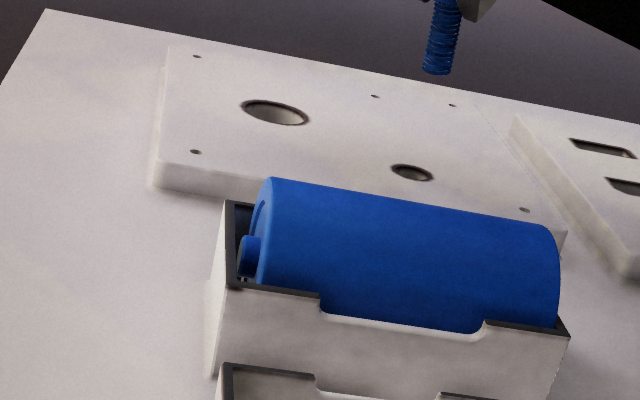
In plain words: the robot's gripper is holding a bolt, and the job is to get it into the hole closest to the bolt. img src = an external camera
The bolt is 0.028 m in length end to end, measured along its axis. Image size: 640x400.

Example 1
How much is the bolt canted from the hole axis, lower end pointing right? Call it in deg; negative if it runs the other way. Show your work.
Lower end at (436, 70)
10 mm back along its center line: (443, 35)
If it were straight, that would be at (445, 34)
The difference has a component of 2.5 px left
At about 3.79 px/mm, that's 2.5 / 3.79 = 0.7 mm
Its upper end leans asin(0.7 / 10) = 4° that way, so its lower end points right
Answer: +4
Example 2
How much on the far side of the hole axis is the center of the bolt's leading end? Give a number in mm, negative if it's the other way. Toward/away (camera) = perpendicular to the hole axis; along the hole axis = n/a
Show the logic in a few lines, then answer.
Lower end at (436, 70), hole at (412, 172)
Gap along the axis ≈ 30.7 mm
Pushed straight in, it lands at (407, 174)
Its miss has a component of 3.0 px towards the camera
Scale that way ≈ 1.17 px/mm
Offset = 3.0 / 1.17 = 2.6 mm
Answer: -2.6
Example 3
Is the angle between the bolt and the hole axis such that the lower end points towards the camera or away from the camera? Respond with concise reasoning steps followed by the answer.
Lower end at (436, 70)
10 mm back along its center line: (443, 35)
If it were straight, that would be at (445, 34)
The difference has a component of 1.0 px towards the camera
At about 0.77 px/mm, that's 1.0 / 0.77 = 1.3 mm
Its upper end leans asin(1.3 / 10) = 7° that way, so its lower end points away from the camera
Answer: away
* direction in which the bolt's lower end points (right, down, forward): [-0.13, 0.87, 0.48]
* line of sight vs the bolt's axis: 69°
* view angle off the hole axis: 71°
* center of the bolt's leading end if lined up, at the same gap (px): (441, 69)
